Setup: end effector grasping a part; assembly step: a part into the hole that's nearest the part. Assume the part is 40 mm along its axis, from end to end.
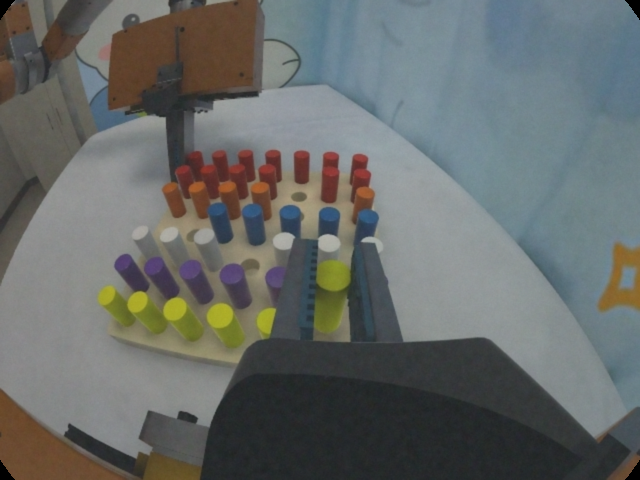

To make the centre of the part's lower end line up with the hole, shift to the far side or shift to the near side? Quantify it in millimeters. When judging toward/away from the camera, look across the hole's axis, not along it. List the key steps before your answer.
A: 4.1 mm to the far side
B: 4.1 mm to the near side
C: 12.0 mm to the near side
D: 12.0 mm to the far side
Leading end at (326, 320), hole at (322, 344)
Gap along the axis ≈ 25.0 mm
Pushed straight in, it lands at (323, 338)
Its miss has a component of 6.5 px to the far side
Scale that way ≈ 1.59 px/mm
Offset = 6.5 / 1.59 = 4.1 mm
=> B
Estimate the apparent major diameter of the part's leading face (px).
29
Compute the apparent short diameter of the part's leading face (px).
26
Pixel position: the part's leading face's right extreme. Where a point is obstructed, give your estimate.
(340, 321)
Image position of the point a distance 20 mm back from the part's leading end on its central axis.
(329, 300)
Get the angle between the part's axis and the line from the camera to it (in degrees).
25
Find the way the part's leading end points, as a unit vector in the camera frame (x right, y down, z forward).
[-0.04, 0.67, 0.74]
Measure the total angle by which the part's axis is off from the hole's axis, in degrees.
1
